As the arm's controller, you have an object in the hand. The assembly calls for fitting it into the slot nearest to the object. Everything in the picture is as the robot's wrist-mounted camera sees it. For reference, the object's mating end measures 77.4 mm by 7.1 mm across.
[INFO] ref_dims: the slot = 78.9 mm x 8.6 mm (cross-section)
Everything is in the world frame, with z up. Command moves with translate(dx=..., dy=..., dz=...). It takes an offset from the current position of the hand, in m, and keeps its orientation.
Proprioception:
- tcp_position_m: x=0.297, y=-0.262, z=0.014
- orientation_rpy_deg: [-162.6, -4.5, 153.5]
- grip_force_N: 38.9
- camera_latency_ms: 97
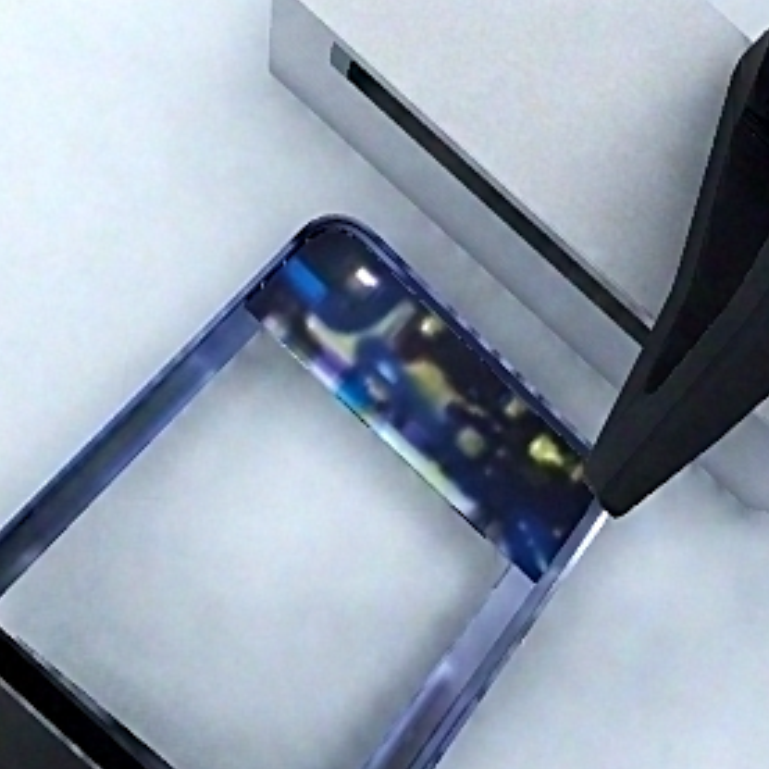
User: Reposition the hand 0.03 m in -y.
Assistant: translate(dx=0.000, dy=-0.030, dz=0.000)
